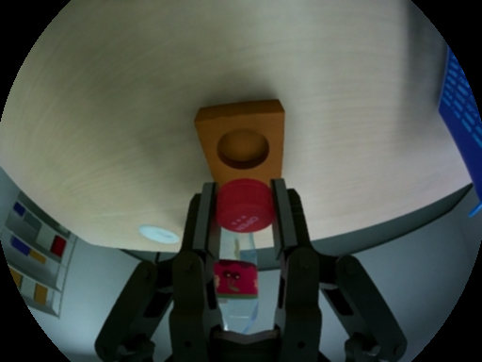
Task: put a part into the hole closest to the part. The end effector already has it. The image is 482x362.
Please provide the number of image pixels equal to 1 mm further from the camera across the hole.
1.2
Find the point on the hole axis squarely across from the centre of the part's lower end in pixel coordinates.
[244, 193]
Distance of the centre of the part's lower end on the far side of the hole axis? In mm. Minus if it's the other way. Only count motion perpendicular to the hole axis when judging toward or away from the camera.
2.7
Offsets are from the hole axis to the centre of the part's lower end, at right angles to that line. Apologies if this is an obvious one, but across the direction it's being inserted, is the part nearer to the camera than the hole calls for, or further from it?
further
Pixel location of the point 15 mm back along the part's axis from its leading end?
[245, 221]
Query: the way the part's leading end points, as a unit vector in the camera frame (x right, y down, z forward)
[0.00, -0.74, 0.67]
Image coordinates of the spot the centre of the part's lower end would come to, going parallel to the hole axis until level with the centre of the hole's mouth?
[243, 154]
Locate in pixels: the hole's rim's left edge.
[216, 151]
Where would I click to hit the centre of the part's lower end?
[244, 196]
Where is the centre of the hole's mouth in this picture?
[243, 150]
